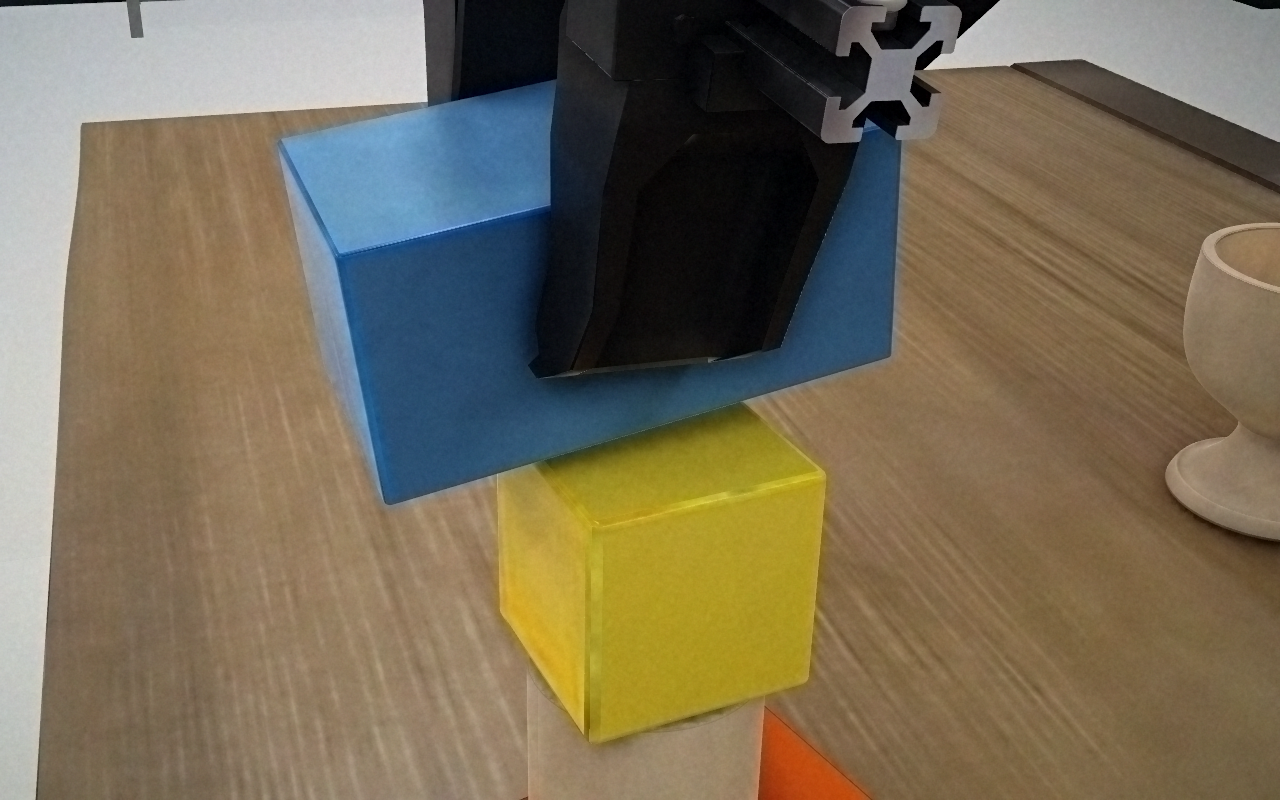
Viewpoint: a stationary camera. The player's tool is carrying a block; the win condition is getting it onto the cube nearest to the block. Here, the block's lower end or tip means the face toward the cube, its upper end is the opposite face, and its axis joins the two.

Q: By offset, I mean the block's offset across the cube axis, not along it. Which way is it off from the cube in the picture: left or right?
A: Left

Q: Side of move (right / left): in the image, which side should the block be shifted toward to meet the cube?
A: Right

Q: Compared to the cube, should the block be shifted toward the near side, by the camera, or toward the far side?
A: Toward the near side, 8.2 mm.

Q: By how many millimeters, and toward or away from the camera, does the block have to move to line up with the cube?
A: 8.2 mm toward the camera.

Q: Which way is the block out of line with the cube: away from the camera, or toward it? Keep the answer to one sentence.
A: It is out of line away from the camera.

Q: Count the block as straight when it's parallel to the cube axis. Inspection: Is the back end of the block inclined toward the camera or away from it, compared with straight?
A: The back end is inclined 8° toward the camera.

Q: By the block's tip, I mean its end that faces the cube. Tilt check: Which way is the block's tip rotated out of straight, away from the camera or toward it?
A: The tip is rotated 8° away from the camera.

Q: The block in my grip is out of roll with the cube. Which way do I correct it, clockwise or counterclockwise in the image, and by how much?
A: Counterclockwise, by 4°.

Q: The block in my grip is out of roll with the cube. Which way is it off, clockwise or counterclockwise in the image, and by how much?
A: Clockwise, by 4°.

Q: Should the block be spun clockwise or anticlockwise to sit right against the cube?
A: anticlockwise

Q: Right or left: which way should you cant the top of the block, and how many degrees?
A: Right, 5 degrees

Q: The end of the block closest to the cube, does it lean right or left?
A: It leans right.
